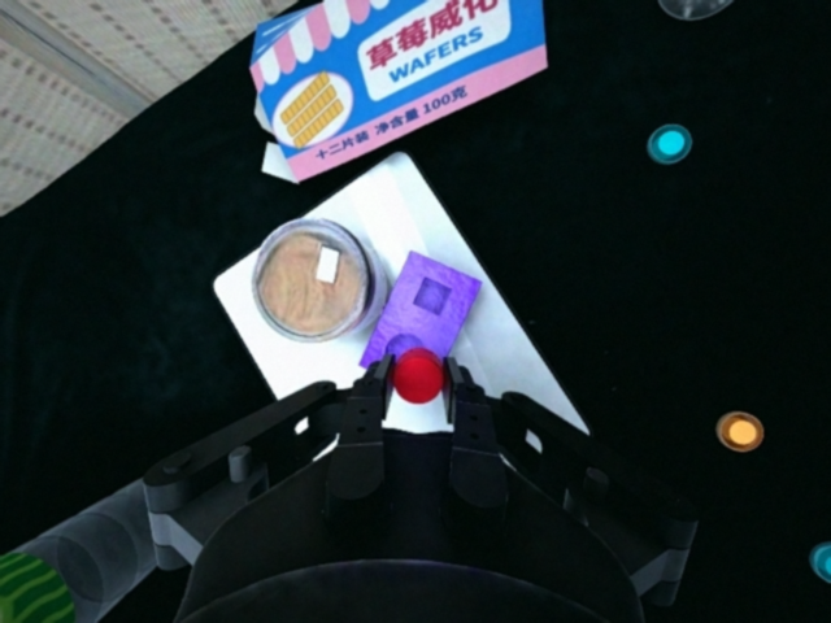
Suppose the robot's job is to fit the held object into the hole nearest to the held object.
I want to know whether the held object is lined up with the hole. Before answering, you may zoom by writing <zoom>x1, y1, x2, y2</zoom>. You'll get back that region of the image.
<zoom>350, 290, 480, 420</zoom>
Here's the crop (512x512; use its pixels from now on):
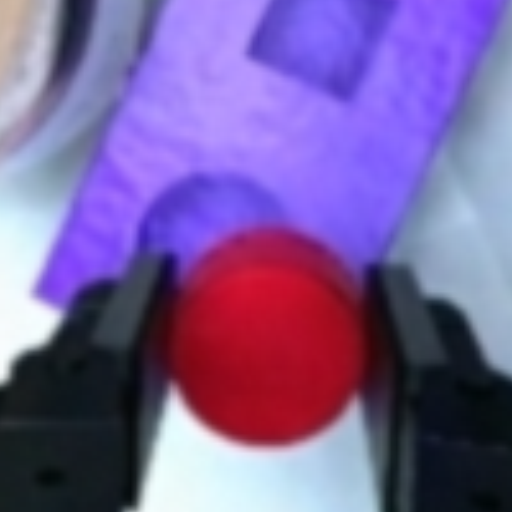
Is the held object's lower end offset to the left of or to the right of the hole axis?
right
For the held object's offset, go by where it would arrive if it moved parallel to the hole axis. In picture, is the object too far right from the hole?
Yes
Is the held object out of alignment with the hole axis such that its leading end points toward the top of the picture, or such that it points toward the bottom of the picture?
up
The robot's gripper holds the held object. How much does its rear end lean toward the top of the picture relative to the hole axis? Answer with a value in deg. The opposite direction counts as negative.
-10
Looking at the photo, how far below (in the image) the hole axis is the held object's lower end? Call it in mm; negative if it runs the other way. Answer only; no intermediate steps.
+3.4
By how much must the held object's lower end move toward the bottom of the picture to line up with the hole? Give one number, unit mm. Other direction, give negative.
-3.4
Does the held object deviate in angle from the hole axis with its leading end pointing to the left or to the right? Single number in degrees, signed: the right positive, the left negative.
-4
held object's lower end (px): (268, 317)
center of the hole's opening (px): (215, 253)
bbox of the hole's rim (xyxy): [135, 171, 296, 334]
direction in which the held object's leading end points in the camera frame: [0.03, -0.18, 0.98]
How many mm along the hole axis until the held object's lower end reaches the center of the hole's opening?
Can't tell exactly from nearly end-on: probably 19 to 40 mm. A side view would settle it.
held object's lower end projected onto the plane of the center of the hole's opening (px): (287, 271)
